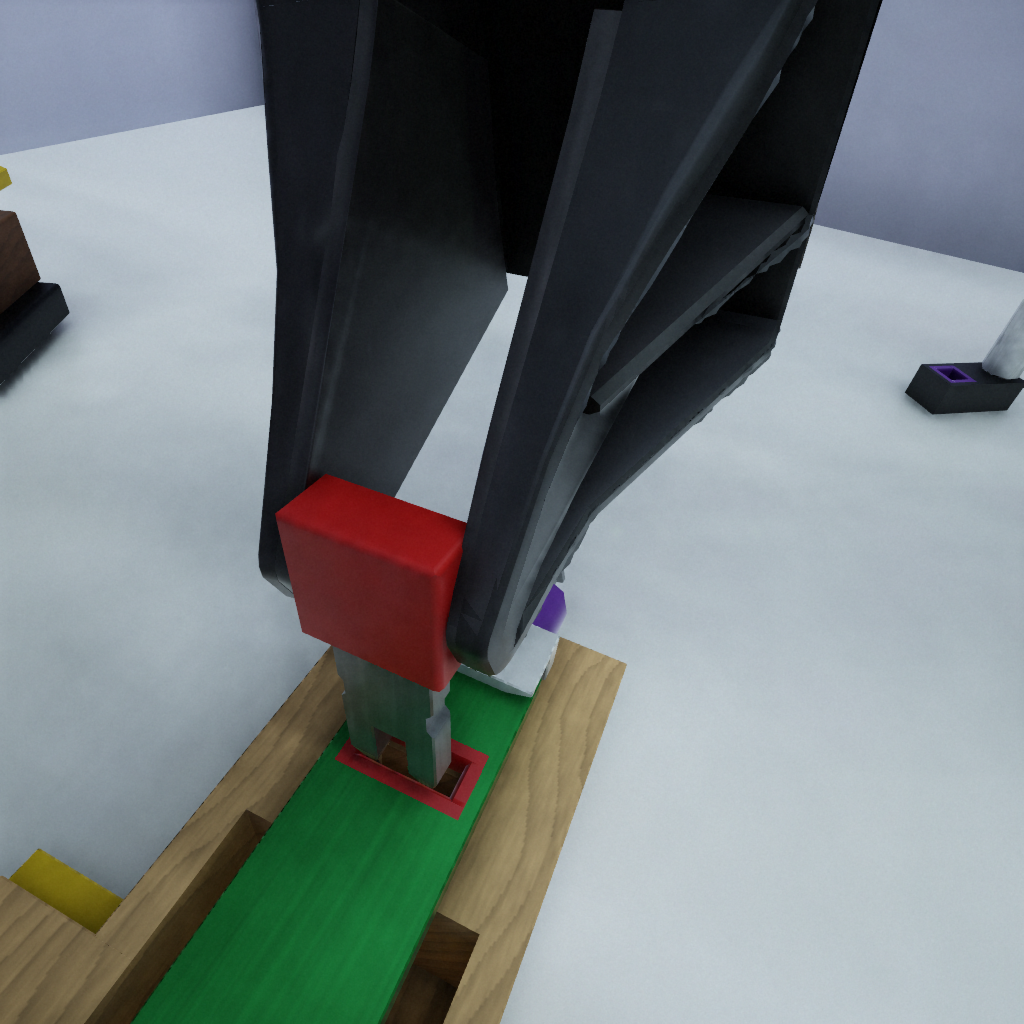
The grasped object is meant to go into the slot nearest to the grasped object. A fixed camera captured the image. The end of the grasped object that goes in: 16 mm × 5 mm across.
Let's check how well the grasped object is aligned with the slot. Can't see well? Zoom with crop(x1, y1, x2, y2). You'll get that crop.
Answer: crop(180, 470, 640, 930)
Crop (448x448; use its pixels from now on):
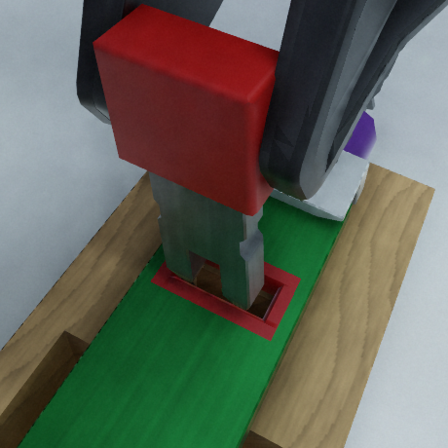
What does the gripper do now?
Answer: Tilt the grasped object's rear end 3° to the right and 4° nearer to the camera, pivoting on its lower end. Roll it 3° anticlockwise, as seen from its rear end. Shift the grasped object 2 mm to the right and 3 mm further from the camera. Then push it straight in.
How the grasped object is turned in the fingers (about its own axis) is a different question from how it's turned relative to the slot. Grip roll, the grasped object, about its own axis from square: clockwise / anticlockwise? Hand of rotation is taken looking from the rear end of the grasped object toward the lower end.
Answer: clockwise
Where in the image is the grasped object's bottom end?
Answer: [216, 287]
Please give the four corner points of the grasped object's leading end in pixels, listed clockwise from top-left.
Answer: [186, 262], [258, 297], [248, 315], [174, 277]
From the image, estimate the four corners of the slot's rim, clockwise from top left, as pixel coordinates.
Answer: [193, 244], [280, 285], [263, 318], [173, 275]
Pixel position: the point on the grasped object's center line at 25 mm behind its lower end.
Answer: [206, 193]
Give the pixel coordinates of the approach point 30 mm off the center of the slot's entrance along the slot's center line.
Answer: [228, 176]
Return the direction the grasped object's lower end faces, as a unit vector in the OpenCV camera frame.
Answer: [-0.05, 0.78, 0.62]
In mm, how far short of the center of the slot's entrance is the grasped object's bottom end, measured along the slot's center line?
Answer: 3 mm
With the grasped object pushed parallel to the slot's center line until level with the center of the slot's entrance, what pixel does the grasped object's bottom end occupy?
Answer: [216, 295]
